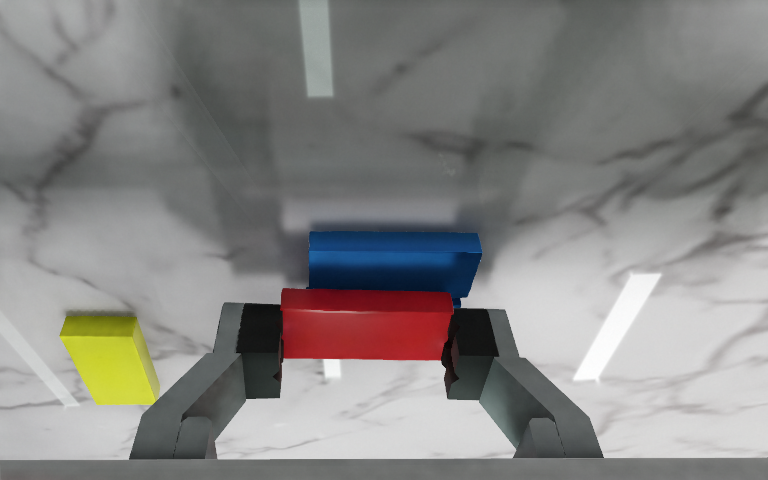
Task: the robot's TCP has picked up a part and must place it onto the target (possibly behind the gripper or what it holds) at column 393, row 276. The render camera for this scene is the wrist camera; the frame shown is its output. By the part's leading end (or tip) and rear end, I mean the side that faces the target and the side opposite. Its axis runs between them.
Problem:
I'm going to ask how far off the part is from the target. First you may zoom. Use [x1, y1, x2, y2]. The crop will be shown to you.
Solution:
[180, 10, 640, 470]
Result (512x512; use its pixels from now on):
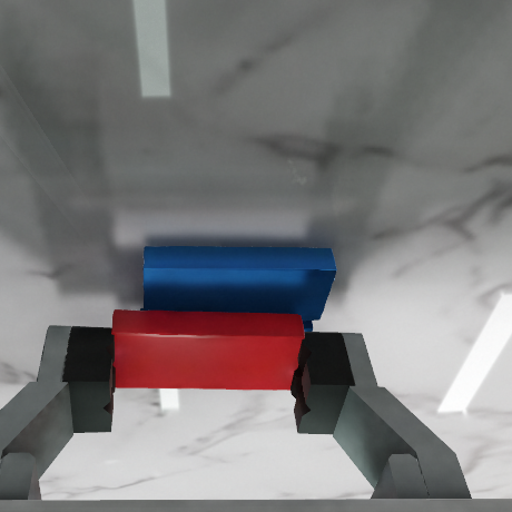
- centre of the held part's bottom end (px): (205, 339)
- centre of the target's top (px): (237, 297)
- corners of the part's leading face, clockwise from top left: (113, 308), (301, 313), (289, 367), (114, 364)
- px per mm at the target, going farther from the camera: 2.6
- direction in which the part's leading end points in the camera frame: [-0.05, -0.65, 0.76]
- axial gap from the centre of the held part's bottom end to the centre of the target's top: 4.7 mm
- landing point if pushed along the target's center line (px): (204, 323)
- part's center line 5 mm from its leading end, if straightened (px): (206, 357)
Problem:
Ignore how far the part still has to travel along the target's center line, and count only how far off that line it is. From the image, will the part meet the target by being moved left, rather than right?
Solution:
No
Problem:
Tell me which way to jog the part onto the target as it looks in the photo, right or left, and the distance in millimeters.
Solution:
Right, 8.1 millimeters
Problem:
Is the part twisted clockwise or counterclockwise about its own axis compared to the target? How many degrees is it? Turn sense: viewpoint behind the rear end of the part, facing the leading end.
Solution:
1° clockwise
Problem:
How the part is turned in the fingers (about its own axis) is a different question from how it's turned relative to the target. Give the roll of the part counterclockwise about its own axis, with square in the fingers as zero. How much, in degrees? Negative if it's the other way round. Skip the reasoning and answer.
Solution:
0
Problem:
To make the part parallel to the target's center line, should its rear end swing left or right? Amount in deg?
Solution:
0°
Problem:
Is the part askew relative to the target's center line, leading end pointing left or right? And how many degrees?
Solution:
0°
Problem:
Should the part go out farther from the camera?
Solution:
No
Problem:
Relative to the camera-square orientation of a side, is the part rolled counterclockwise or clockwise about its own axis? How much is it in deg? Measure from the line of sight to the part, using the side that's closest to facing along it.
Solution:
6° clockwise
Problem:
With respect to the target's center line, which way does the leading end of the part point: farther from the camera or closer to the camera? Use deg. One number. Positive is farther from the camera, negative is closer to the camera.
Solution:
9
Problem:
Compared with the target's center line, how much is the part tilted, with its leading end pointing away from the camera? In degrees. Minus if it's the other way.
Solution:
9
